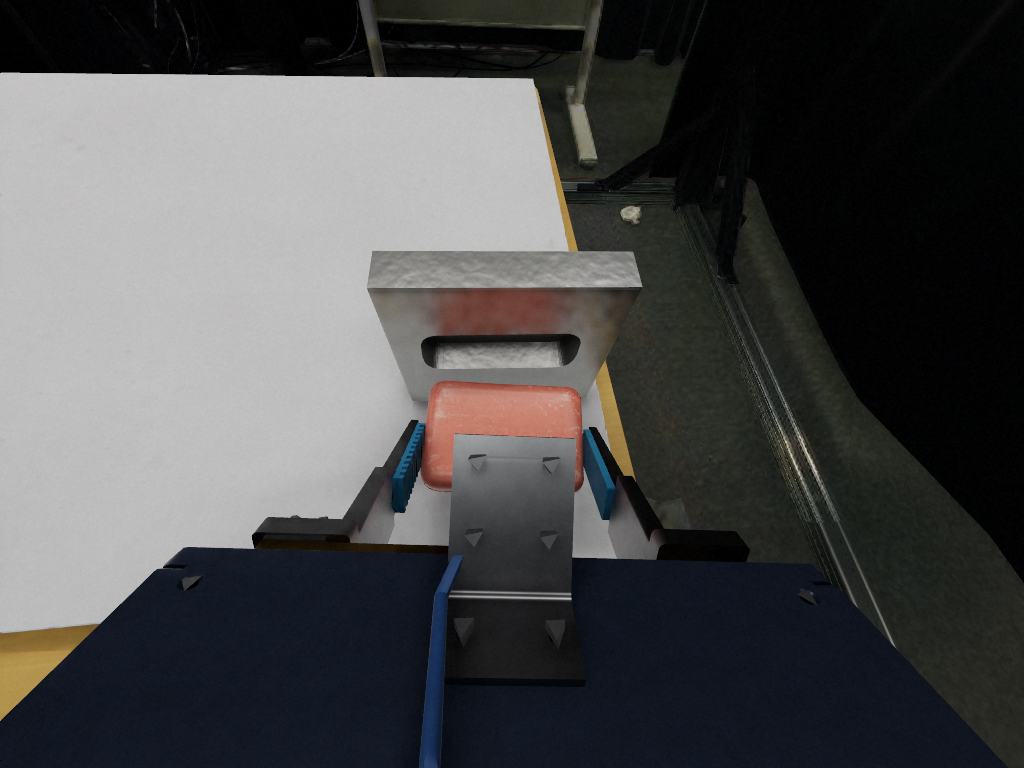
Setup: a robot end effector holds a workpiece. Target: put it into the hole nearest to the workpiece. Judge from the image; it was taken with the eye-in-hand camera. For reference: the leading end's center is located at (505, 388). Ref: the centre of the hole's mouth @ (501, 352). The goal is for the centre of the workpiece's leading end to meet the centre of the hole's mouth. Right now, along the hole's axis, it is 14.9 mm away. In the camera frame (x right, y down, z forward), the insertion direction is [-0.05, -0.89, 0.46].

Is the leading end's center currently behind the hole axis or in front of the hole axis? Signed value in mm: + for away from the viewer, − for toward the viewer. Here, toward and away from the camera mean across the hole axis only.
12.3
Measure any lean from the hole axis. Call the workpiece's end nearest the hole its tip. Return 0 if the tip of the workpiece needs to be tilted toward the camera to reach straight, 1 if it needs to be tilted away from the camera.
1
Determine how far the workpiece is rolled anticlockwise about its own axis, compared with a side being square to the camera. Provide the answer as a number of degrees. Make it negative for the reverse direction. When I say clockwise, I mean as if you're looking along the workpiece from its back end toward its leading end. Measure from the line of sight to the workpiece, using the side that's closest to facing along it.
-1
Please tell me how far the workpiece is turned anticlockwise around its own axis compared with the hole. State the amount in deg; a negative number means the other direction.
0
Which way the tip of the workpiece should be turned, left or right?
It should be turned to the left.
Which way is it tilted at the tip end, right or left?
right
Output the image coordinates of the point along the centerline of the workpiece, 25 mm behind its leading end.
(503, 433)
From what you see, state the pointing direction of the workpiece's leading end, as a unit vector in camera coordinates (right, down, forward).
[0.03, -0.92, 0.38]
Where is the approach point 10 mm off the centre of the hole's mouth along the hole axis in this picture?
(501, 369)
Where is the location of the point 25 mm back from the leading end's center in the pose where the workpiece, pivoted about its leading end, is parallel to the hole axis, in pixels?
(507, 432)
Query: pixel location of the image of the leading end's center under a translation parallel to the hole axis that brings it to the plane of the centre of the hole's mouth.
(504, 364)
